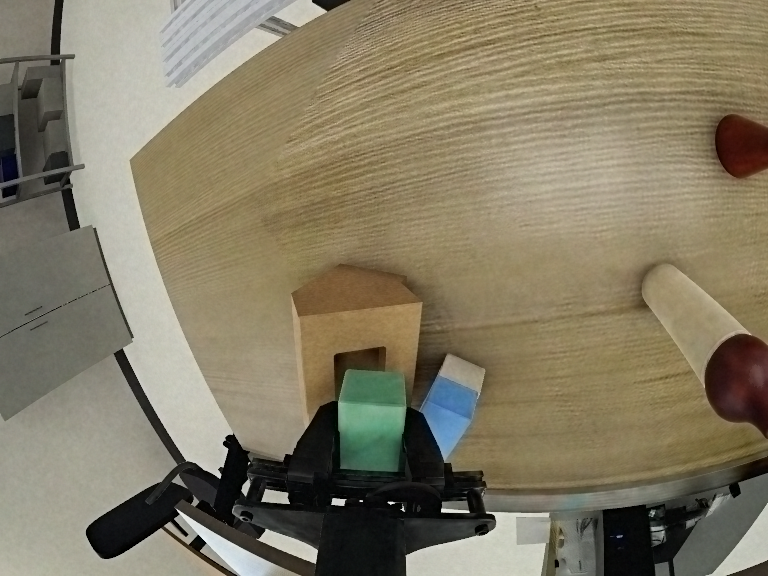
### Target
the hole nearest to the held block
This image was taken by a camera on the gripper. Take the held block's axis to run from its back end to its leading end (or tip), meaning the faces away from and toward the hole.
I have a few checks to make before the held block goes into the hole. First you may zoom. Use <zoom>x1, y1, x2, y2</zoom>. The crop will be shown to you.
<zoom>260, 260, 430, 430</zoom>
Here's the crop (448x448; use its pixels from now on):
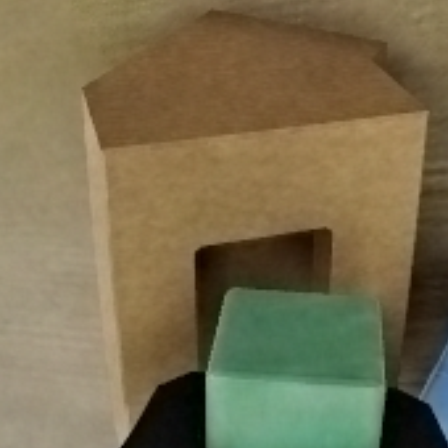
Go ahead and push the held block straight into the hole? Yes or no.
No. Swing the held block's back end 19° right and 14° away from the camera, pivoting on its leading end. Then push it straight in.
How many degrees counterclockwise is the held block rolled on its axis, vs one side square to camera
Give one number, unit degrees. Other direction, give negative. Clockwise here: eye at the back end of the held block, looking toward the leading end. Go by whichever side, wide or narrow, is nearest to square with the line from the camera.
1
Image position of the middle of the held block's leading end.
[296, 411]
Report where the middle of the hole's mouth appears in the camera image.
[263, 348]
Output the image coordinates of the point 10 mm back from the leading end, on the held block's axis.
[294, 442]
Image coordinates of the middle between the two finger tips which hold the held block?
[294, 417]
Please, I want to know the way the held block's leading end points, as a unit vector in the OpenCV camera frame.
[0.02, -0.28, 0.96]
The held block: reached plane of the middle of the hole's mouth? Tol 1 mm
No
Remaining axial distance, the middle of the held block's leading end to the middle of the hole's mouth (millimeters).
22 mm
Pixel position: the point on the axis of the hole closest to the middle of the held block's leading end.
[296, 411]
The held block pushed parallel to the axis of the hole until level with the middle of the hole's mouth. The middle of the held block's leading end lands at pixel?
[264, 348]
